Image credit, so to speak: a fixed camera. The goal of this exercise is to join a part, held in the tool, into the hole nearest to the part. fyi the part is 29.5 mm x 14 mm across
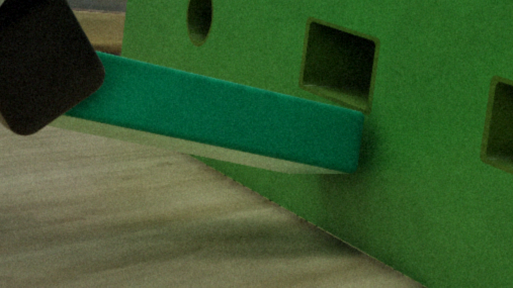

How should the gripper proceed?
Tilt the part's rear end 9° toward the bottom of the picture, pivoting on its leading end. Turn it 14° clockwise, as seen from its rear end. Move the part 19 mm toward the top of the picture and 3 mm away from the viewer. Then push it straight in.
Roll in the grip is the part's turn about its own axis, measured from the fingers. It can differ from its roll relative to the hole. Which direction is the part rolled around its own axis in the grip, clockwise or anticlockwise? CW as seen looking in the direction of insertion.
Anticlockwise
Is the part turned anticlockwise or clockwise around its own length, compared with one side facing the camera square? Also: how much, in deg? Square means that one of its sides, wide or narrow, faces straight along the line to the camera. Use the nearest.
7° anticlockwise
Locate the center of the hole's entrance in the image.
(337, 64)
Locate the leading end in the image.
(327, 144)
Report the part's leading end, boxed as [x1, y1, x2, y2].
[290, 112, 367, 174]
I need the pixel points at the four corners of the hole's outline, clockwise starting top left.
(310, 20), (376, 41), (366, 110), (302, 85)
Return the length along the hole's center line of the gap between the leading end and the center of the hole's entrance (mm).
4
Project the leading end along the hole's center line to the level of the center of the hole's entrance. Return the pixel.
(341, 144)
